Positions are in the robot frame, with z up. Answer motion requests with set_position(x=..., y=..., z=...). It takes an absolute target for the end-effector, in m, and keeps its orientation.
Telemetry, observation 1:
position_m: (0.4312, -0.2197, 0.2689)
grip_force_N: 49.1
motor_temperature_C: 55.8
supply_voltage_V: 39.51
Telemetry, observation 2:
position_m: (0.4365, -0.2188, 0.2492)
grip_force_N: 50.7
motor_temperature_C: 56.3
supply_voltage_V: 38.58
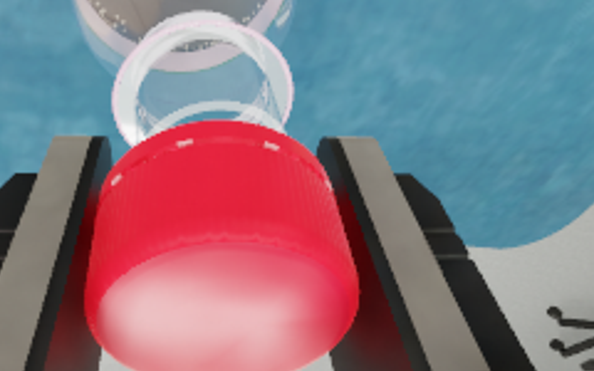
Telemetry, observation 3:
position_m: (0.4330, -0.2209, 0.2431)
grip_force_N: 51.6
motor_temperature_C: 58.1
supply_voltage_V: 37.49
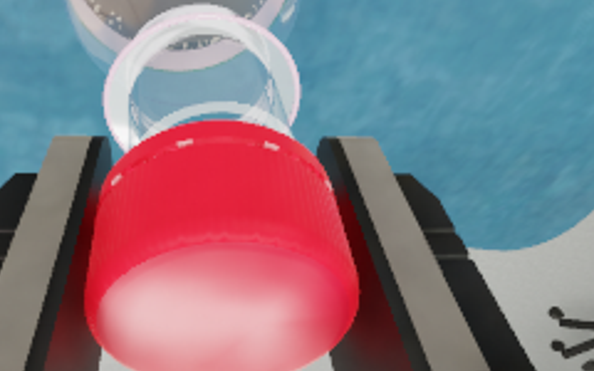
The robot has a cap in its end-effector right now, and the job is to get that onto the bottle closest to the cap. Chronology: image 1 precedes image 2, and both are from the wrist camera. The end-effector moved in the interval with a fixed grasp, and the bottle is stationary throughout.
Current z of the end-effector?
0.2431 m

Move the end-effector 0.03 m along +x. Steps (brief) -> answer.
Now at (0.4330, -0.2209, 0.2431)
Move by (0.0300, 0.0000, 0.0000)
x: 0.4330 + 0.0300 = 0.4630
y: -0.2209 + 0.0000 = -0.2209
z: 0.2431 + 0.0000 = 0.2431
=> set_position(x=0.4630, y=-0.2209, z=0.2431)

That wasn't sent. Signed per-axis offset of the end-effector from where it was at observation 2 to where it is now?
(-0.0035, -0.0021, -0.0061)

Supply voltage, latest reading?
37.49 V
